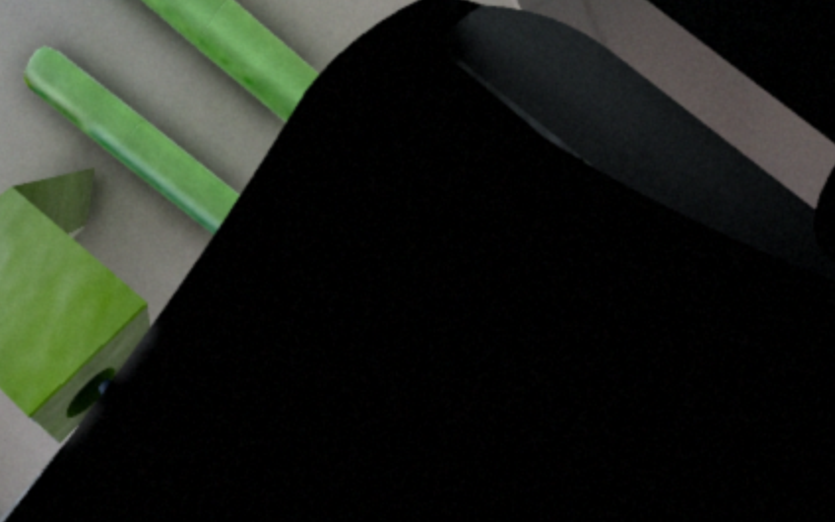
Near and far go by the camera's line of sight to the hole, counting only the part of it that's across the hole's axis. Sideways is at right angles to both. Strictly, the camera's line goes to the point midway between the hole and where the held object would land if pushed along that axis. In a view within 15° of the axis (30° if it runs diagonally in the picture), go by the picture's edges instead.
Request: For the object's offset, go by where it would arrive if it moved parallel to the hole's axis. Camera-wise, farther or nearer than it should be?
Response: Nearer
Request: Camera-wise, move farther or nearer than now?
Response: Farther
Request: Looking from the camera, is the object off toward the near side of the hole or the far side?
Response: Near side
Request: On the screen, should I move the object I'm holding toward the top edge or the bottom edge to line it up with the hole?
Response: bottom
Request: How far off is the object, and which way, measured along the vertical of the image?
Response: 3.2 mm toward the top
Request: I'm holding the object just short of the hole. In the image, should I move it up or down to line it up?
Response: down
